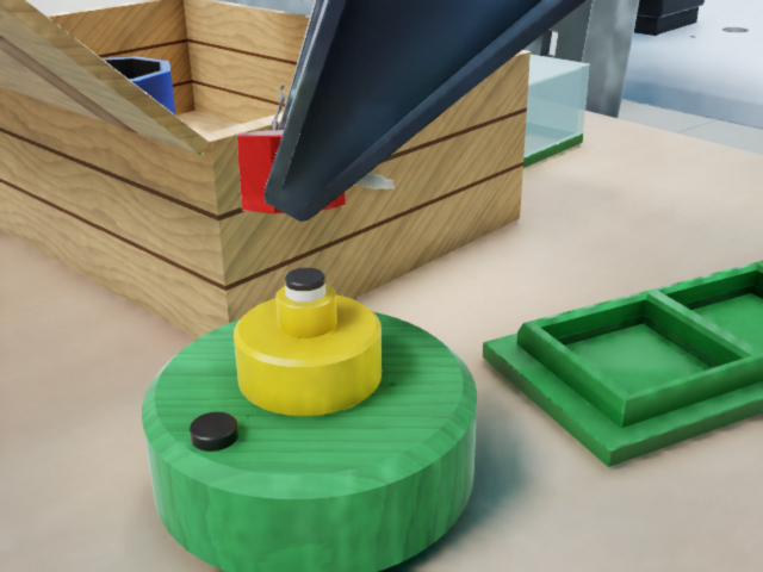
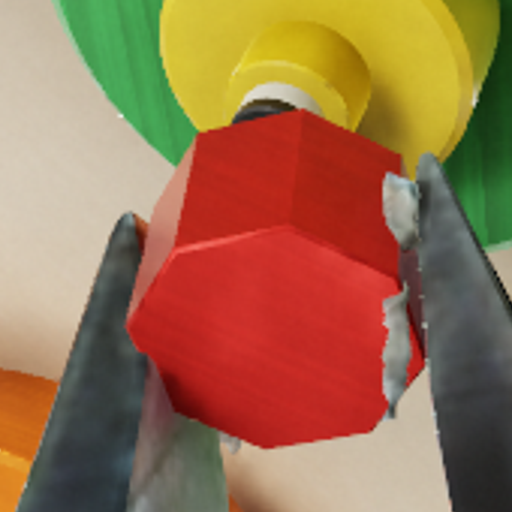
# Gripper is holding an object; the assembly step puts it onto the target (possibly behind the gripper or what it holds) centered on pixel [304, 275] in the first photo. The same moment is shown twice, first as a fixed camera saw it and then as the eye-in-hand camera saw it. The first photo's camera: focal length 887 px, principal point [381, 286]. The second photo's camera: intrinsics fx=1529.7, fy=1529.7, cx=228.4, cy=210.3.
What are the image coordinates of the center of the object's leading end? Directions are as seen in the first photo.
[292, 207]
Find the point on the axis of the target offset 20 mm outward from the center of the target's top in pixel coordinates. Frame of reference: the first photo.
[299, 179]
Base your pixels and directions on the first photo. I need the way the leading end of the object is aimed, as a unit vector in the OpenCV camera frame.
[0.03, 0.97, 0.22]
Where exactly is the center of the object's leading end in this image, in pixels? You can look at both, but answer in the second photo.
[291, 219]
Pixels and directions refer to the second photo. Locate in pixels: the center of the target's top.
[270, 146]
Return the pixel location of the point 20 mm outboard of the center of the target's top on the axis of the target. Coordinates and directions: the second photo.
[188, 299]
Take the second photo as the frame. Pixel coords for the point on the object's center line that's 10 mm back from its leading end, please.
[281, 303]
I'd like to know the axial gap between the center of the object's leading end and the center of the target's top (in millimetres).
12.1 mm
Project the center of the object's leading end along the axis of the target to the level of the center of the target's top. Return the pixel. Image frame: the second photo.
[335, 129]
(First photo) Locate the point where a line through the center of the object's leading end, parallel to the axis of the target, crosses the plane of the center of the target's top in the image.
[296, 262]
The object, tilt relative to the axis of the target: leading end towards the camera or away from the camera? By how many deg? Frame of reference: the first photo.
Towards, 13.8 degrees
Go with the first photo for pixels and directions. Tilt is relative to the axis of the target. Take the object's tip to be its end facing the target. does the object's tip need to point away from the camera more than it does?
yes
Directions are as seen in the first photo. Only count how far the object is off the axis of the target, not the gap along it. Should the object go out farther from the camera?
No
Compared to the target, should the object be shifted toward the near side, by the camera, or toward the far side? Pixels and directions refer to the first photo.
Toward the near side, 6.4 mm.
